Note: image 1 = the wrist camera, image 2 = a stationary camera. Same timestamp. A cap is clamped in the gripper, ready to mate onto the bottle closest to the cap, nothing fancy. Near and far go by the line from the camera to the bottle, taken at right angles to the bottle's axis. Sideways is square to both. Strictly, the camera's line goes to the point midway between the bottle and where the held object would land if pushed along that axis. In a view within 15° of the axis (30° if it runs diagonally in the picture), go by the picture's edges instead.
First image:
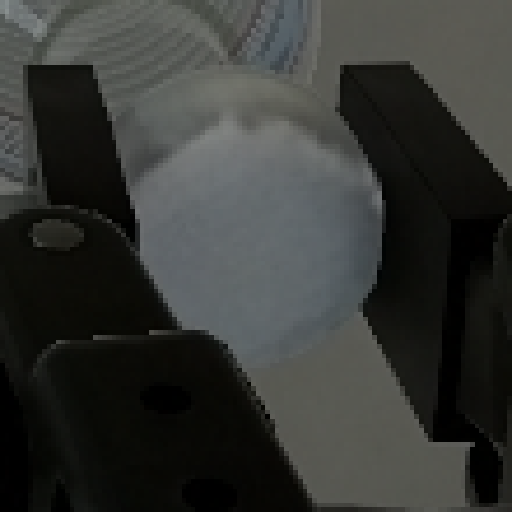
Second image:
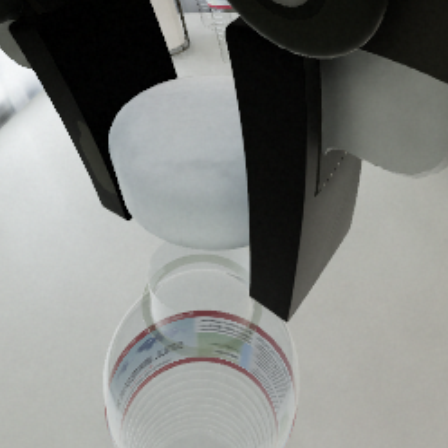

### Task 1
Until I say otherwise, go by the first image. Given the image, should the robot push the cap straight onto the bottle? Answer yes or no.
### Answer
No. Swing the cap's back end 3.9 degrees towards the camera, pivoting on its leading end. Move the cap 4.4 mm left and 2.3 mm towards the camera. Then slide it straight on.
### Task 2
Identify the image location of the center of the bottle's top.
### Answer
(146, 117)
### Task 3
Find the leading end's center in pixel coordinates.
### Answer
(223, 195)
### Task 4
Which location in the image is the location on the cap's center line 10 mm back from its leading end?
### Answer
(243, 239)
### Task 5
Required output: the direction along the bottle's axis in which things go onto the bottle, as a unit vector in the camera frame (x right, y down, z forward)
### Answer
[0.01, -0.24, 0.97]
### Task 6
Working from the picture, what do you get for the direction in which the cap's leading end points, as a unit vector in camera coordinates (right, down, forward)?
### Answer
[-0.01, -0.30, 0.95]
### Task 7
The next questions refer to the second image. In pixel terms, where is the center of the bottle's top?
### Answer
(200, 269)
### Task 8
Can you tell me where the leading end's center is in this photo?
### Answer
(211, 181)
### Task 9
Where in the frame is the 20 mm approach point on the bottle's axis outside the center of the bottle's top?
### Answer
(191, 189)
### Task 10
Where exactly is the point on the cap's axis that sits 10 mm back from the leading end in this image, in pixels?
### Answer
(203, 126)
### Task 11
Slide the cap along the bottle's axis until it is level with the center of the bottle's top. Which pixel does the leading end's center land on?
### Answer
(217, 282)
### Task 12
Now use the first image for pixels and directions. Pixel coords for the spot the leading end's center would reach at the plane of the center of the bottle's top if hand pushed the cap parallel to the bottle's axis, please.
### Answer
(188, 120)
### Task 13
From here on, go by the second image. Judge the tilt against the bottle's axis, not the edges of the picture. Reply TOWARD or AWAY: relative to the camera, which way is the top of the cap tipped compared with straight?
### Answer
TOWARD
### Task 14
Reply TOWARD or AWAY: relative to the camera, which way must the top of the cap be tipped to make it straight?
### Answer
AWAY
